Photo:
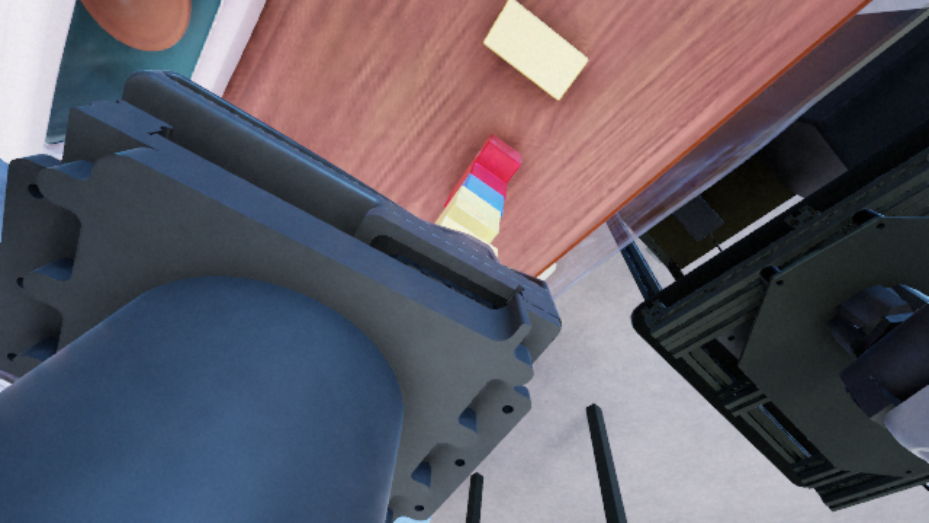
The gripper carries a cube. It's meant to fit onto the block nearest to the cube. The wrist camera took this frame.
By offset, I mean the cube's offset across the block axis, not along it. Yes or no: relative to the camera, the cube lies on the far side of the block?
No
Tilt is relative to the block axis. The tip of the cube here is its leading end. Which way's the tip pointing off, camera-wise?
Away from the camera.
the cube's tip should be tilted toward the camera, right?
yes
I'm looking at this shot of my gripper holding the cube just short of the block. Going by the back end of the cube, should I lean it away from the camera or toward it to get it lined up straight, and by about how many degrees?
Away from the camera, 6°
